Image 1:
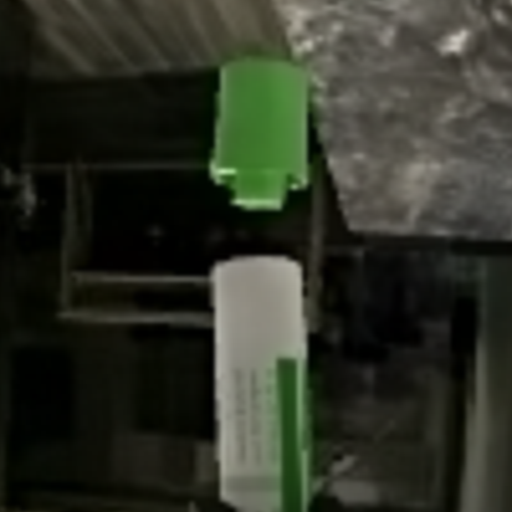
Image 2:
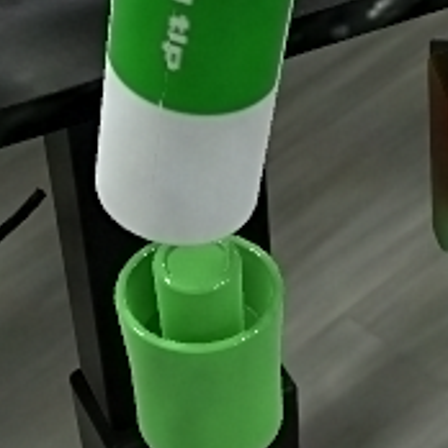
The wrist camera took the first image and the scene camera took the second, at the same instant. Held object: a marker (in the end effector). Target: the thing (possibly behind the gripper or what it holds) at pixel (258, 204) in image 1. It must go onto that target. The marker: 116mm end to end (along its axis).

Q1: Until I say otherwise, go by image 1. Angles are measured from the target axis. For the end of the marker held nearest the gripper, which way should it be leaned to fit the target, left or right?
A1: left

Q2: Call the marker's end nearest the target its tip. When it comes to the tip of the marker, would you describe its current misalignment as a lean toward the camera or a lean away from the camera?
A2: Away

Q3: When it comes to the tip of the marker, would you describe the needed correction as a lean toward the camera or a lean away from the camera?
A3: Toward

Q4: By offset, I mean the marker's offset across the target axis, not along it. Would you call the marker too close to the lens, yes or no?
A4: No

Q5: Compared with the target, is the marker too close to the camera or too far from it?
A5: Too far

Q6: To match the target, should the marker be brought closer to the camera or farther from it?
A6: Closer
